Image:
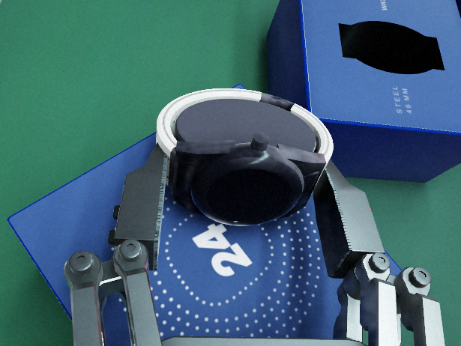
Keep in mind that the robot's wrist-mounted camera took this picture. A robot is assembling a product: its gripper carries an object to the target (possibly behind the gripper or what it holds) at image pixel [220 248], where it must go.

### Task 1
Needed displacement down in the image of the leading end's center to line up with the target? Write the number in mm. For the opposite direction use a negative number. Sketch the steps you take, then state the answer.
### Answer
Leading end at [237, 220], target at [220, 248]
Gap along the axis ≈ 8.6 mm
Pushed straight on, it lands at [233, 225]
Its miss has a component of 24.2 px up in the image
Scale that way ≈ 2.24 px/mm
Offset = 24.2 / 2.24 = 10.8 mm
Answer: +10.8

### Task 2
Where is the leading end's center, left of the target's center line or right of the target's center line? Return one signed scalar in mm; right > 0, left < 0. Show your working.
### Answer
Leading end at [237, 220], target at [220, 248]
Gap along the axis ≈ 8.6 mm
Pushed straight on, it lands at [233, 225]
Its miss has a component of 12.9 px right
Scale that way ≈ 2.24 px/mm
Offset = 12.9 / 2.24 = 5.8 mm
Answer: +5.8

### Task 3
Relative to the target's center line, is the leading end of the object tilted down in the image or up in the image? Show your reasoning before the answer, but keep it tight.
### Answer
Leading end at [237, 220]
30 mm back along its center line: [251, 173]
If it were straight, that would be at [253, 198]
The difference has a component of 26.5 px up in the image
At about 2.55 px/mm, that's 26.5 / 2.55 = 10.4 mm
Its tail end leans asin(10.4 / 30) = 20° that way, so its leading end points down in the image
Answer: Down

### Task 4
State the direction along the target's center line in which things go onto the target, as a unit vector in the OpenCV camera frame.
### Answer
[-0.20, 0.39, 0.90]

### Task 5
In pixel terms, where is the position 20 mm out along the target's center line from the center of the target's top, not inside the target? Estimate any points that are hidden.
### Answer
[228, 238]

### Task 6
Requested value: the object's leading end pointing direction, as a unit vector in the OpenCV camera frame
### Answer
[-0.18, 0.68, 0.71]

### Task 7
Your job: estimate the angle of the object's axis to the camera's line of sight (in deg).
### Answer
37 degrees
